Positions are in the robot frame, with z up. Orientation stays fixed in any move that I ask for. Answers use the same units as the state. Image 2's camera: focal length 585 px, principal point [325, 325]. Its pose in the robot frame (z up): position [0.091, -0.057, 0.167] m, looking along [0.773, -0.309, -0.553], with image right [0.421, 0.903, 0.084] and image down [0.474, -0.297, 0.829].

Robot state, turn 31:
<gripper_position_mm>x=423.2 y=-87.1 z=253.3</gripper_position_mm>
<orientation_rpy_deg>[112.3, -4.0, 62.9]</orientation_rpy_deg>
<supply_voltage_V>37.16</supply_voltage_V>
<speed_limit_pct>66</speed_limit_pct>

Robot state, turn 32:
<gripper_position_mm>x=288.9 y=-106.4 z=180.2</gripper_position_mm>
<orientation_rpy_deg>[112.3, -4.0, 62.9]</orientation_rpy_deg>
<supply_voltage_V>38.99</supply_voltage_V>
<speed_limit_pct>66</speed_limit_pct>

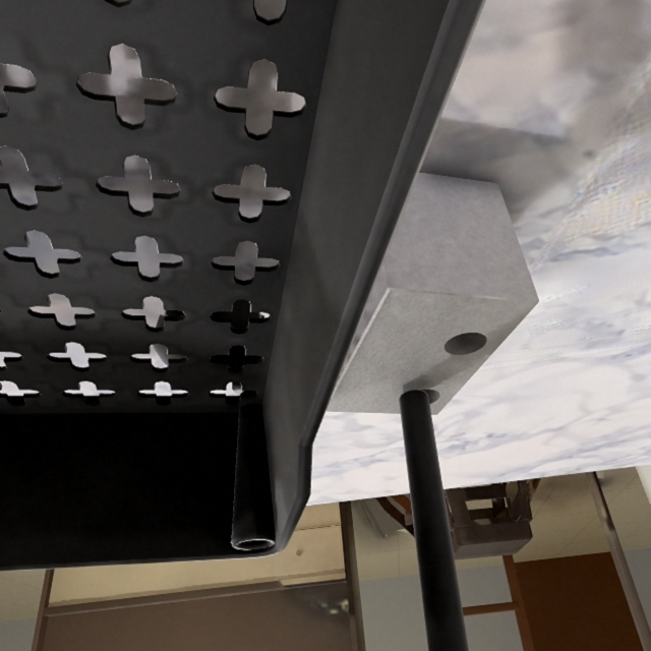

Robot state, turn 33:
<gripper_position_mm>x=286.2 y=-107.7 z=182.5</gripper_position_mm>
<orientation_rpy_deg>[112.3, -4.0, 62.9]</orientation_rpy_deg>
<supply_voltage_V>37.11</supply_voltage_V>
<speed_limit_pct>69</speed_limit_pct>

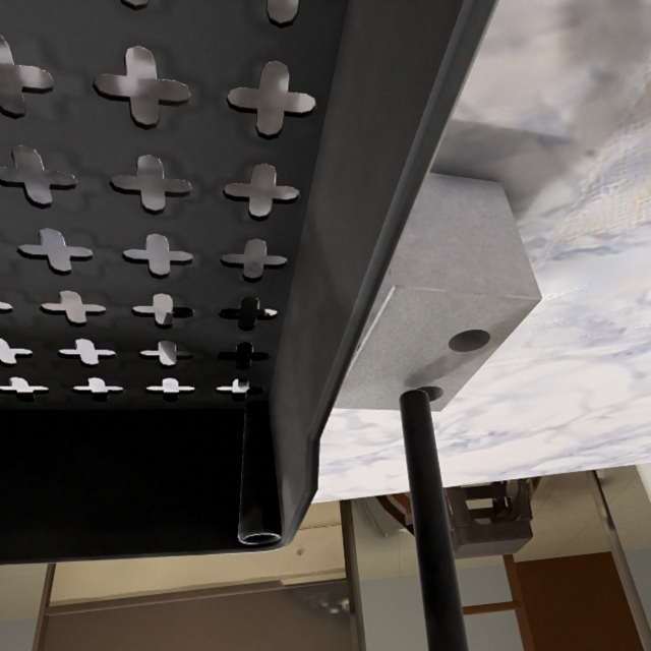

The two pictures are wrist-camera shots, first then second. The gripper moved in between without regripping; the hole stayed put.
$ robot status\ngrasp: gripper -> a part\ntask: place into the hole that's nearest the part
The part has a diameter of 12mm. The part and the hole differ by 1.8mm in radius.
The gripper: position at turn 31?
x=423.2 y=-87.1 z=253.3
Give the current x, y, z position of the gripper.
x=286.2 y=-107.7 z=182.5
